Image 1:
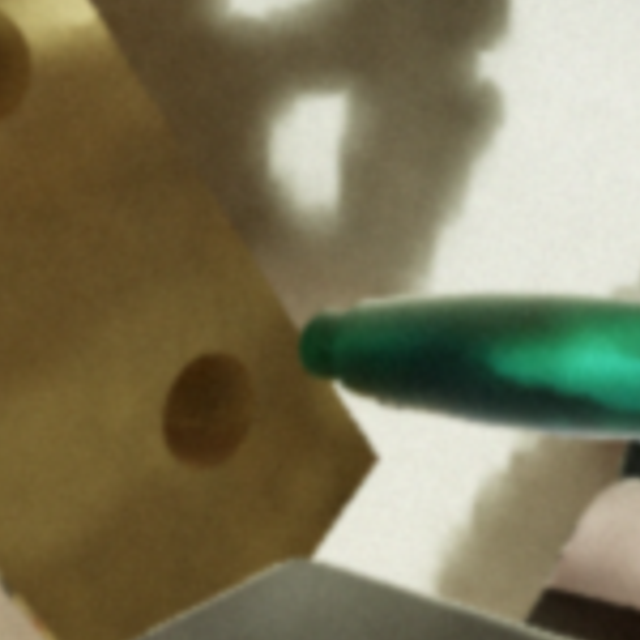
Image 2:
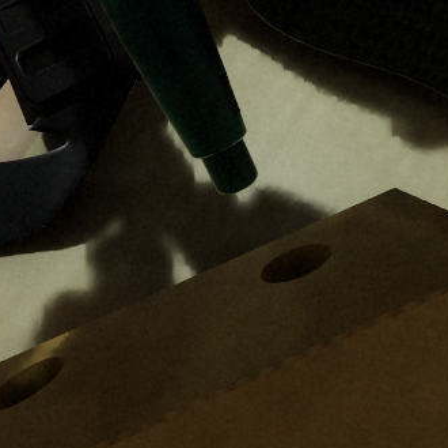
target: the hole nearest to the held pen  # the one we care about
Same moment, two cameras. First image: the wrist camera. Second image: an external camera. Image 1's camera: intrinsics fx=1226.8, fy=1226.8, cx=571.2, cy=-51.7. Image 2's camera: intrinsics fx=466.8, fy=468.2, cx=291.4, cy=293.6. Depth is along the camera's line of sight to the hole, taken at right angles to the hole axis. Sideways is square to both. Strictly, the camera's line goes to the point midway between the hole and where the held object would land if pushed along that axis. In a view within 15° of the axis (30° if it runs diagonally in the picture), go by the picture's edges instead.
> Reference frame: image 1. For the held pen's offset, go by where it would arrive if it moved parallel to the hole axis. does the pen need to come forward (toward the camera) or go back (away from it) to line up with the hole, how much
forward, 2.5 mm

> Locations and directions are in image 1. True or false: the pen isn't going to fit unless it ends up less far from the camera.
True

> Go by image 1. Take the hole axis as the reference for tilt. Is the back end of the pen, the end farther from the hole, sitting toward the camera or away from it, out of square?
Toward the camera

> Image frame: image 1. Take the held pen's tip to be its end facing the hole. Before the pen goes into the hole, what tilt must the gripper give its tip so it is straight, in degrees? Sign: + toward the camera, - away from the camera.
+3°

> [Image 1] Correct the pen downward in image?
Yes
